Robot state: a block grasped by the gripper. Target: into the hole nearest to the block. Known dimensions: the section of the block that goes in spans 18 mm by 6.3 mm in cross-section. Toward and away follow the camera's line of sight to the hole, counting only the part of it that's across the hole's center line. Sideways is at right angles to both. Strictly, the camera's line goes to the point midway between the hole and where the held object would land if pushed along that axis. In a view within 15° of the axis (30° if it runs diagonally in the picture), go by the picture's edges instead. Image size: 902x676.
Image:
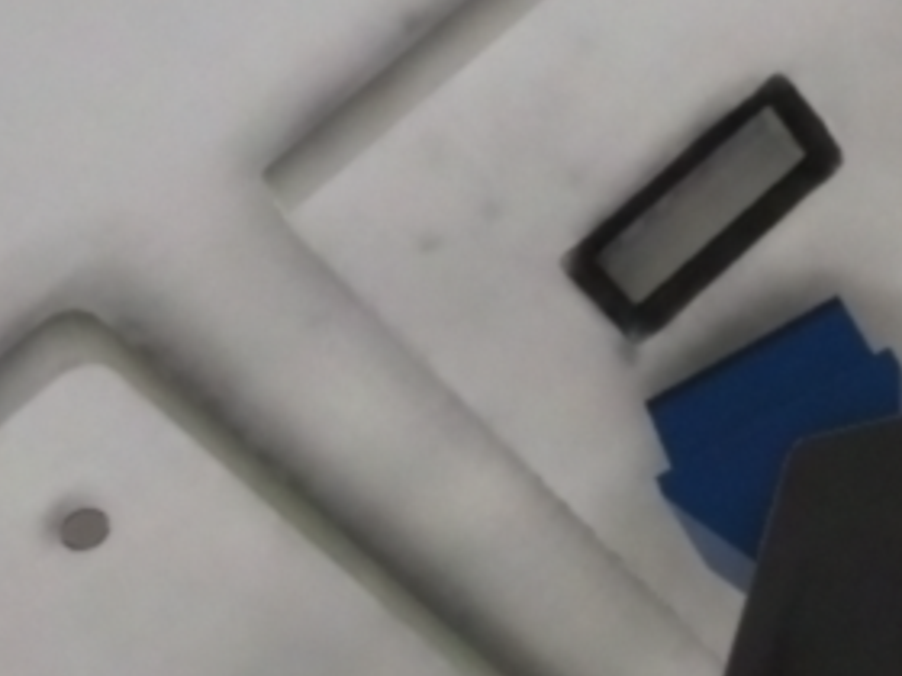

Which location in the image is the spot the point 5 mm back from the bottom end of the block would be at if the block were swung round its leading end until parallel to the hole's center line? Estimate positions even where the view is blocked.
(783, 403)
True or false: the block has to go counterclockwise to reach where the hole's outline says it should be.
True.
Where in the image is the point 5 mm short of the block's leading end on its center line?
(774, 410)
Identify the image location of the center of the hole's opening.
(704, 207)
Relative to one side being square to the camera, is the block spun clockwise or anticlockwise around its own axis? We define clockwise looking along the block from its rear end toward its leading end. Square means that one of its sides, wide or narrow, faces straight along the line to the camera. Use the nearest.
anticlockwise
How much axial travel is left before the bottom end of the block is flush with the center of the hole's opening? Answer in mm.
7 mm
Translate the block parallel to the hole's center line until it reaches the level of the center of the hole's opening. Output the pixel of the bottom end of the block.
(716, 331)
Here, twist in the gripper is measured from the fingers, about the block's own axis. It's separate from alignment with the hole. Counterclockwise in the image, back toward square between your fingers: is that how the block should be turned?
Yes
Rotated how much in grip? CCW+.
-8°
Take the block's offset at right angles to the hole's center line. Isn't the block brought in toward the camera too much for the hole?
No
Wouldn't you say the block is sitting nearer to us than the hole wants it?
No
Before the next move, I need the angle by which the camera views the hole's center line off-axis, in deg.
36°
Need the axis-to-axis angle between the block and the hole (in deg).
11°
